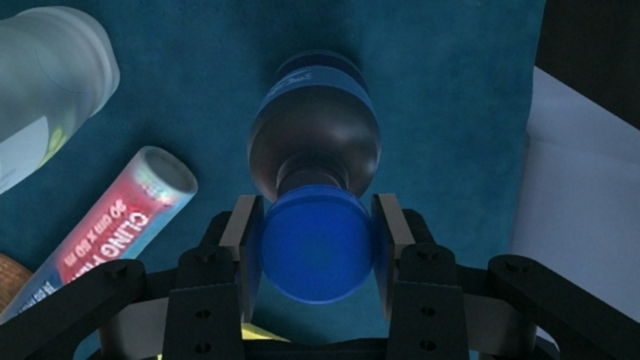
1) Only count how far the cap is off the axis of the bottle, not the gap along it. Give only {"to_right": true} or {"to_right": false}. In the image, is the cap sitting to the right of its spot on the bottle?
{"to_right": true}
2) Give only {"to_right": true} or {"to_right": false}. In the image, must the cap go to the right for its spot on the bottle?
{"to_right": false}
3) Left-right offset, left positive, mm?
-2 mm
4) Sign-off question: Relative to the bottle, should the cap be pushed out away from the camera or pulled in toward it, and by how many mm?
Out away from the camera, 8 mm
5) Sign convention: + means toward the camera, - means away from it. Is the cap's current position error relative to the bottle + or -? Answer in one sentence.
The error is +.
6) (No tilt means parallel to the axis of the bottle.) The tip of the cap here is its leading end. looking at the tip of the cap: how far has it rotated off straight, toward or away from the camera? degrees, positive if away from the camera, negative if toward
+17.3°
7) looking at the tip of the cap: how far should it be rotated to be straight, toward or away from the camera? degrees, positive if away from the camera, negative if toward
-17.3°
